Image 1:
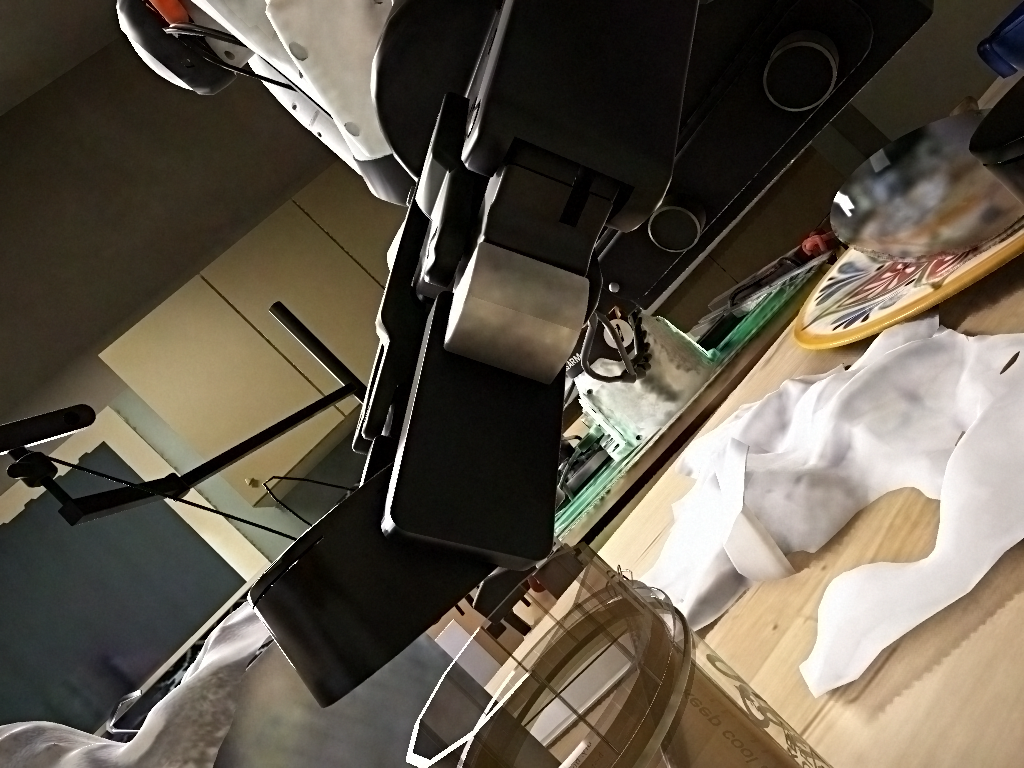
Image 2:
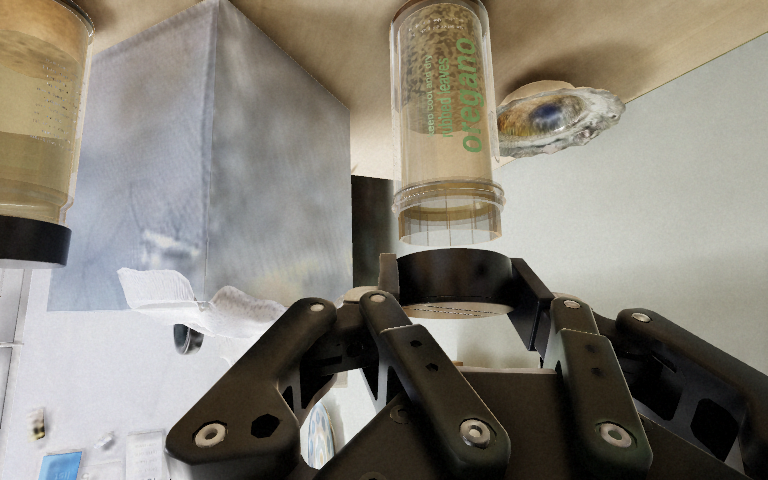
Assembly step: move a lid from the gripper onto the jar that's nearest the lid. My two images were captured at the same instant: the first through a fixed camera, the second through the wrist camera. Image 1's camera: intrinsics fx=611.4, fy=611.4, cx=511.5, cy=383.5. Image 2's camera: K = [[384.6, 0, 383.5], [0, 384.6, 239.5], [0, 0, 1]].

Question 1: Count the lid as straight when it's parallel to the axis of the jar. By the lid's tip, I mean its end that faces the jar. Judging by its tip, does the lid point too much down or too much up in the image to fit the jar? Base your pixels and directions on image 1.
down
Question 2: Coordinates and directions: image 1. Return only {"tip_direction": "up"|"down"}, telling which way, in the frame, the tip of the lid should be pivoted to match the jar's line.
{"tip_direction": "up"}
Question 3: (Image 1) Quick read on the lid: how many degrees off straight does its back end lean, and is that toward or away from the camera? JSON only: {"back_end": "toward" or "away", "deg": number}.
{"back_end": "away", "deg": 4}
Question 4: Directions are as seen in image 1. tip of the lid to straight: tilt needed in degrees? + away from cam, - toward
+4°
